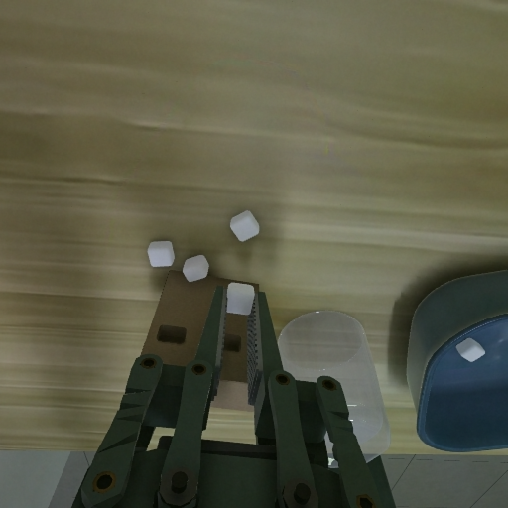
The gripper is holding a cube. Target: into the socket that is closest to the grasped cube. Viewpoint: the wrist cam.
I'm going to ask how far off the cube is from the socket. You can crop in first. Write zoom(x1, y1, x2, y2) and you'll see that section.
zoom(180, 280, 280, 380)
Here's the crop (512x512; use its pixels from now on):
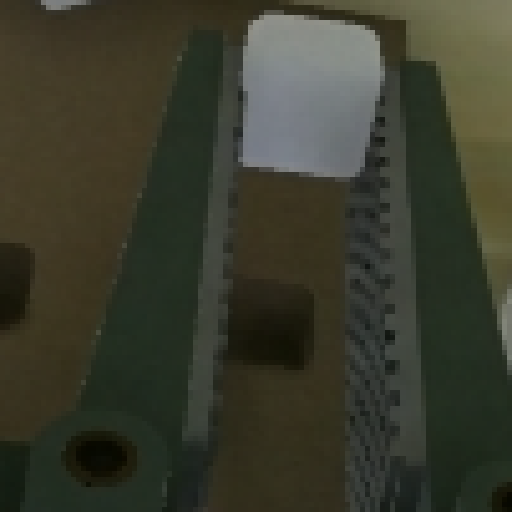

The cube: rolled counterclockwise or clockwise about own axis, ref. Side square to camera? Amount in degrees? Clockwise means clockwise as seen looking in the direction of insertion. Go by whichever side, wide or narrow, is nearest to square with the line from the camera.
counterclockwise, 5 degrees

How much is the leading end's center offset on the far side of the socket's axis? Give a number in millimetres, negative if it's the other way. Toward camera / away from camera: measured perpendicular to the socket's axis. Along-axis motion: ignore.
7.0

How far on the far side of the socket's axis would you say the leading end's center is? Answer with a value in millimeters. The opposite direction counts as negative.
7.0

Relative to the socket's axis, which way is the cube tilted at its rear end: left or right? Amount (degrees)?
left, 3 degrees

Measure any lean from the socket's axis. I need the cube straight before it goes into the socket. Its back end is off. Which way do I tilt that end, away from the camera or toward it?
Toward the camera.

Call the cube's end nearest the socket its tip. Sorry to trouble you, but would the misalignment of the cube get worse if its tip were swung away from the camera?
No

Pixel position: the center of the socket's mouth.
(247, 318)

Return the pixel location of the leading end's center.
(296, 152)

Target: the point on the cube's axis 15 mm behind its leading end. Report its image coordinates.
(316, 46)

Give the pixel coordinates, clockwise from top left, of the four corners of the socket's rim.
(183, 267), (316, 286), (314, 371), (173, 352)

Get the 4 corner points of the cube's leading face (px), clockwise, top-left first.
(234, 116), (358, 133), (360, 189), (229, 171)

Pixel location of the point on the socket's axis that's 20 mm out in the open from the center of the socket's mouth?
(275, 204)

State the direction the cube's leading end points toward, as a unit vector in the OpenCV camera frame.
[-0.18, 0.90, 0.39]

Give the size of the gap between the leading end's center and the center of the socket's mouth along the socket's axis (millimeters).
22.5 mm

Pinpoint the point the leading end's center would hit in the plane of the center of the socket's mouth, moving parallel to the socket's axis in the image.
(264, 280)
